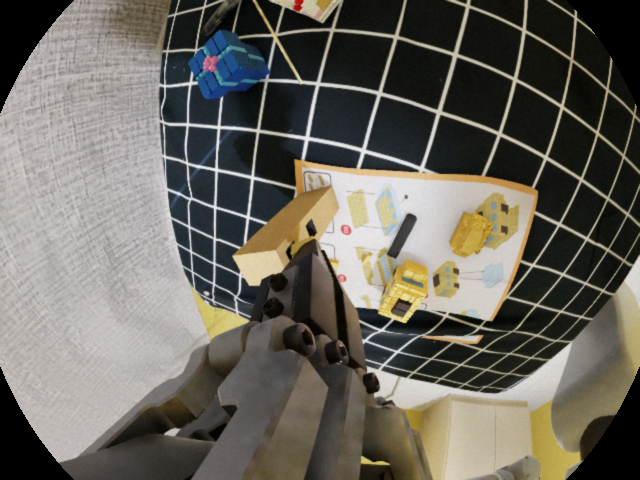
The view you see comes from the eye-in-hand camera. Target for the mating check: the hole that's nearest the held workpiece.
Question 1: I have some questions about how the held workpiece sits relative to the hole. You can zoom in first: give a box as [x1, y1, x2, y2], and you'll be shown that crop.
[230, 190, 330, 290]
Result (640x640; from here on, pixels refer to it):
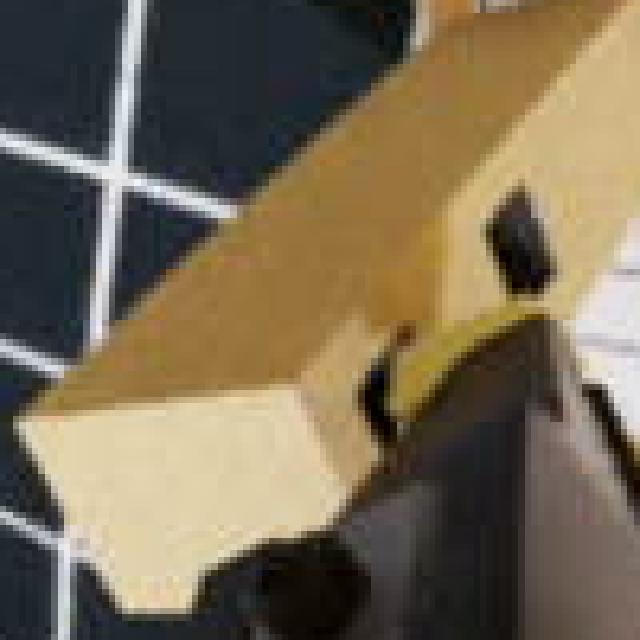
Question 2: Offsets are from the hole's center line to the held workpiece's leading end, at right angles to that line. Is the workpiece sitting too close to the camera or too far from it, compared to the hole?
Too close
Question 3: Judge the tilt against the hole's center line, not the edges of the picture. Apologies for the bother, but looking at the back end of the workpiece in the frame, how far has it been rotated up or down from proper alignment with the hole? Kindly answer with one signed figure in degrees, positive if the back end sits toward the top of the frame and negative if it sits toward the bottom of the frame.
+14°
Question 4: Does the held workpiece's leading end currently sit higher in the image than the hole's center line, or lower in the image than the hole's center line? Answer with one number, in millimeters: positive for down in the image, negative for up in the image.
0.8
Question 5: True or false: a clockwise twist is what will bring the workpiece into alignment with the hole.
True
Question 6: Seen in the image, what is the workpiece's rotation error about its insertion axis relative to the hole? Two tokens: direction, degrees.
anticlockwise 16
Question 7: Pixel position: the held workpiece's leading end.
(421, 418)
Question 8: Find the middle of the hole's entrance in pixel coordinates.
(405, 409)
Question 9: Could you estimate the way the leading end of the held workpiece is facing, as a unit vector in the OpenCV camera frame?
[-0.85, 0.36, 0.37]
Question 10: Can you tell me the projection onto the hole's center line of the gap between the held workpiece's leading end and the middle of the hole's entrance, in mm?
3.2
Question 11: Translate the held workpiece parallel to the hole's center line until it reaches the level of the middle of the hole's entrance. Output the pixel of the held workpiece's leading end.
(384, 422)
